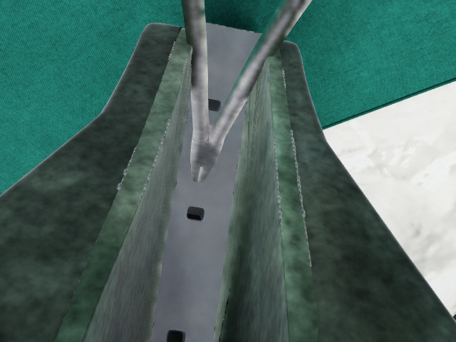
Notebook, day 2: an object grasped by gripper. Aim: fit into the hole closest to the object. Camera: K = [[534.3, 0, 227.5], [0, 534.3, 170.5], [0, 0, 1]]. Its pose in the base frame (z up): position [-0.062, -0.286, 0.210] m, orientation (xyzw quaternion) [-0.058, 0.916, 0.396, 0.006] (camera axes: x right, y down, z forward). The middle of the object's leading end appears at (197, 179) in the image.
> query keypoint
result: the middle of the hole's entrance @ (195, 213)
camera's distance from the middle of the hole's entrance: 18.1 cm
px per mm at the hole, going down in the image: 2.9
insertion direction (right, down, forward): [-0.15, 0.28, 0.95]
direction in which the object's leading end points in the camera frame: [-0.12, 0.28, 0.95]

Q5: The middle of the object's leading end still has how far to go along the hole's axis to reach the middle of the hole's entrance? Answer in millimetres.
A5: Hard to tell from nearly end-on: roughly 25 to 44 mm. A side view would settle it.
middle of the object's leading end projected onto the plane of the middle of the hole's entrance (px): (190, 200)

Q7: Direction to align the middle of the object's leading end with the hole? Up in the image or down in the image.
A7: down

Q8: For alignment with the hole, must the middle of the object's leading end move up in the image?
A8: no

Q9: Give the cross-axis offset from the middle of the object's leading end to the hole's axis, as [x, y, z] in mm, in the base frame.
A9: [-2.3, 1.9, 3.6]

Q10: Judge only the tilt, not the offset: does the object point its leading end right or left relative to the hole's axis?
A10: right

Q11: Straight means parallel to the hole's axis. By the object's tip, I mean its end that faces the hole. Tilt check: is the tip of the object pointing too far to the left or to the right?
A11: right

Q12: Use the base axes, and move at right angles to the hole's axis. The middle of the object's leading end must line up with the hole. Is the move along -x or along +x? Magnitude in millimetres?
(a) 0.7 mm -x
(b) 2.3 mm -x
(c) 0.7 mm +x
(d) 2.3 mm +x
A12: b

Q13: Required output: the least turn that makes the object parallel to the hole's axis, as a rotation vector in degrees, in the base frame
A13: [0, -1, -1]

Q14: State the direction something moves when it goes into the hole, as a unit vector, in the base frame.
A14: [0.08, 0.90, -0.43]
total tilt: 2°
